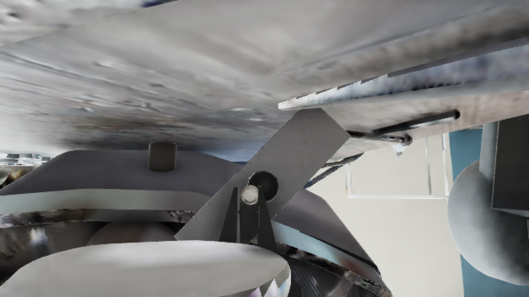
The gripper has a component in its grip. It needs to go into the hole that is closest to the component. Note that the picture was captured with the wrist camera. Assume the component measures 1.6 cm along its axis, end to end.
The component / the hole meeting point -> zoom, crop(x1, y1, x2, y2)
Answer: crop(210, 160, 310, 260)
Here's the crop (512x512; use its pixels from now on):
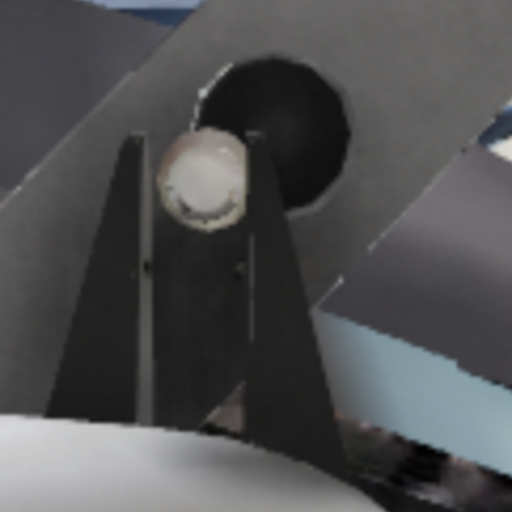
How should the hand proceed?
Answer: Move the component 5.0 mm right and 3.1 mm up in the image. Then guide it straight in.
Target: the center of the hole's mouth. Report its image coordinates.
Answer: [274, 135]
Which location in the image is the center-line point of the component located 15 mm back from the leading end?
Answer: [205, 183]
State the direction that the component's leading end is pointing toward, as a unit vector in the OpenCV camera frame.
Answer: [-0.03, 0.13, 0.99]
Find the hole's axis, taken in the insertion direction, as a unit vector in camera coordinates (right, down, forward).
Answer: [-0.03, 0.12, 0.99]
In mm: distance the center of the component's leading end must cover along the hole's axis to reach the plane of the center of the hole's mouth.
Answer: Can't tell exactly when looking along the axis: roughly 0 to 8 mm. A side view would settle it.
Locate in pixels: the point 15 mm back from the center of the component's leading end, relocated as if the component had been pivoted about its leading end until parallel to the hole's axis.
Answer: [205, 186]
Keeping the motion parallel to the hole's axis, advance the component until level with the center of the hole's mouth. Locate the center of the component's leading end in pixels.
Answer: [209, 176]
